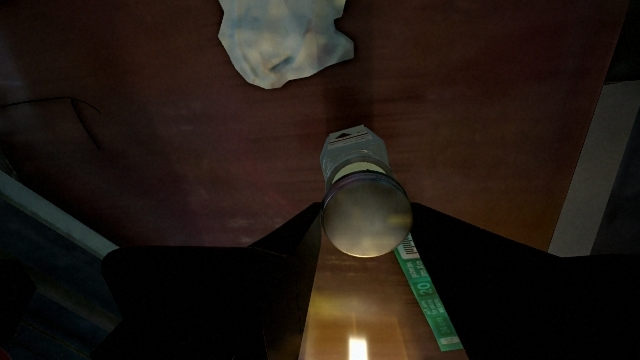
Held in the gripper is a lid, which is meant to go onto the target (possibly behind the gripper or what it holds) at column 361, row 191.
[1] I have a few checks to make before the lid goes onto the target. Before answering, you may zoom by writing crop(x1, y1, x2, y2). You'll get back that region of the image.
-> crop(290, 100, 460, 270)
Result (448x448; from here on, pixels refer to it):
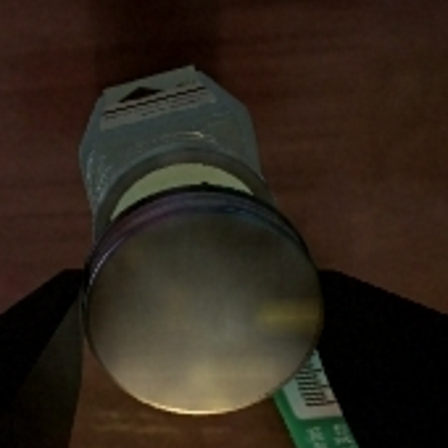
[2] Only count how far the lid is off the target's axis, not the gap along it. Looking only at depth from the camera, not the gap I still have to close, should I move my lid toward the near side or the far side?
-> Toward the near side.
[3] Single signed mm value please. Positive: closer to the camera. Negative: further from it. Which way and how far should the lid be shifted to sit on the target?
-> 6.9
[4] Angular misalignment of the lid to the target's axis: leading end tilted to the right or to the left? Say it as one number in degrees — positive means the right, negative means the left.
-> -0.1
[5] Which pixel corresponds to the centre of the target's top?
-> (187, 240)
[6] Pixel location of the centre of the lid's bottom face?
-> (194, 291)
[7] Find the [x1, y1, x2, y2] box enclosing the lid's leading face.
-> [81, 183, 313, 385]
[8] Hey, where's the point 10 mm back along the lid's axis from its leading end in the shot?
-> (201, 318)
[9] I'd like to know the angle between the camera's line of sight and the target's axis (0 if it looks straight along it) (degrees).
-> 23.9
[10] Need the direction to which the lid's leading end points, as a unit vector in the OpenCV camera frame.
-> [0.08, -0.35, 0.93]
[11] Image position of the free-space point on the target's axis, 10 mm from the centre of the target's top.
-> (192, 260)
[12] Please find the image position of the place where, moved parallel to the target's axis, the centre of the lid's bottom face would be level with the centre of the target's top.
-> (189, 270)
